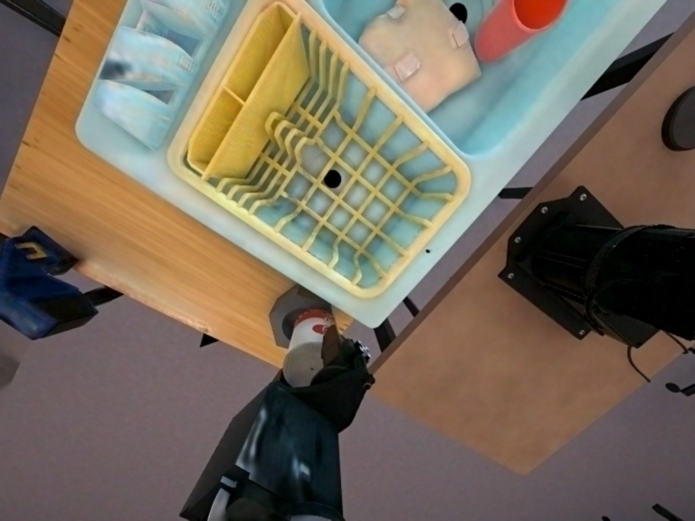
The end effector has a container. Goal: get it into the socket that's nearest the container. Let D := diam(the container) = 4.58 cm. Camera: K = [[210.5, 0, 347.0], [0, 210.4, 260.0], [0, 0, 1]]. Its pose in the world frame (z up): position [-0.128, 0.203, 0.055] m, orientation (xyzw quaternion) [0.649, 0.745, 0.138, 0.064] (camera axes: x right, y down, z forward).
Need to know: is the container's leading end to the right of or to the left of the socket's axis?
Right
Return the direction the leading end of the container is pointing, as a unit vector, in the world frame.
[0.07, 0.00, -1.00]
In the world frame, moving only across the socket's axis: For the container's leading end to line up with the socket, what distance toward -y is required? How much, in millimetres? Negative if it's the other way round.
14
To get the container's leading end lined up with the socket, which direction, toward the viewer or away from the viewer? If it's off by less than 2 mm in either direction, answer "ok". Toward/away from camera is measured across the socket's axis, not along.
Away
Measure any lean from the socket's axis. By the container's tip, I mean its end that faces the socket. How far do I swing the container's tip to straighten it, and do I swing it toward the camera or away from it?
4°, toward the camera
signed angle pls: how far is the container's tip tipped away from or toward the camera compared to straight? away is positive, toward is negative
+4°
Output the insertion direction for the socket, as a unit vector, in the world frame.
[0.00, 0.00, -1.00]
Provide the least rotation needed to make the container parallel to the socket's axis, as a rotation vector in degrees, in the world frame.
[0, 4, 0]
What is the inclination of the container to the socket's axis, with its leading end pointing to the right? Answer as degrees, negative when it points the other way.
0
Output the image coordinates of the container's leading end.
(315, 329)
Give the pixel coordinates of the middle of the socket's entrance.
(303, 326)
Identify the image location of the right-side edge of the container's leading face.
(337, 331)
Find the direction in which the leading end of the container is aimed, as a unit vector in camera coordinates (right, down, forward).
[-0.10, -0.22, 0.97]
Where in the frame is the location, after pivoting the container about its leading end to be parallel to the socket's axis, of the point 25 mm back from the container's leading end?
(314, 345)
